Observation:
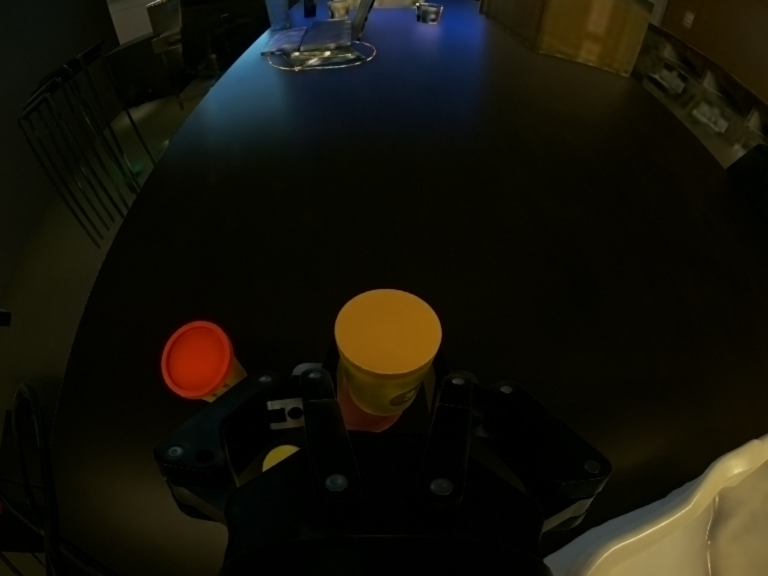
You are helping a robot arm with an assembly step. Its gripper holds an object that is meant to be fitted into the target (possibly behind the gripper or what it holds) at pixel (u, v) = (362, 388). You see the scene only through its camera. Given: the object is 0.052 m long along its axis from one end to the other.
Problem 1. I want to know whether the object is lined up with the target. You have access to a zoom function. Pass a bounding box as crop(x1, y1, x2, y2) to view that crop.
crop(300, 290, 490, 480)
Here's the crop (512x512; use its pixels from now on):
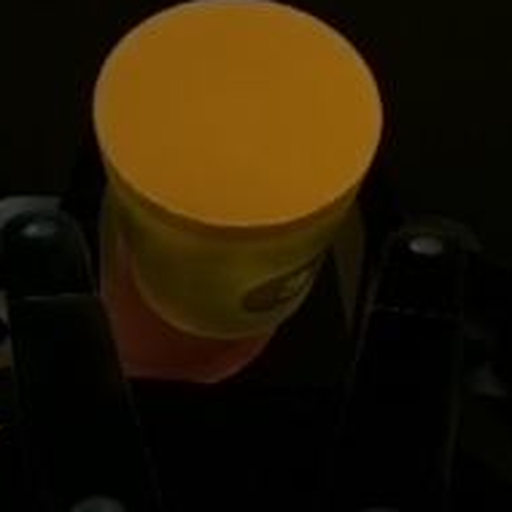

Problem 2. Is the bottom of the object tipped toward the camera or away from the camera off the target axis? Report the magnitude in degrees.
Toward, 12°

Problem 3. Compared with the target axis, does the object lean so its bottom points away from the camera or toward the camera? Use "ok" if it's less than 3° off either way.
Toward

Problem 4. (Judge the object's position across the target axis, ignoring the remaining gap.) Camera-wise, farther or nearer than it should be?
Nearer

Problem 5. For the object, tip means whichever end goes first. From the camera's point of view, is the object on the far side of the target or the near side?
The near side

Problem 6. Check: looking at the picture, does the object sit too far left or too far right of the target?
Too far right

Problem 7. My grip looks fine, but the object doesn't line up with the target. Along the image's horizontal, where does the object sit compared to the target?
To the right of it.

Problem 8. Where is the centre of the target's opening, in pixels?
(168, 265)

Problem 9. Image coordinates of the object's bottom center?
(223, 256)

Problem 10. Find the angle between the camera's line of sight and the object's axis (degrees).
28°

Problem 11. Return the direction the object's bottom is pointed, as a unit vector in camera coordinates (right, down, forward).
[-0.05, 0.70, 0.71]

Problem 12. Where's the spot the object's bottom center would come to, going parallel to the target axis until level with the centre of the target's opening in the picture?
(222, 273)
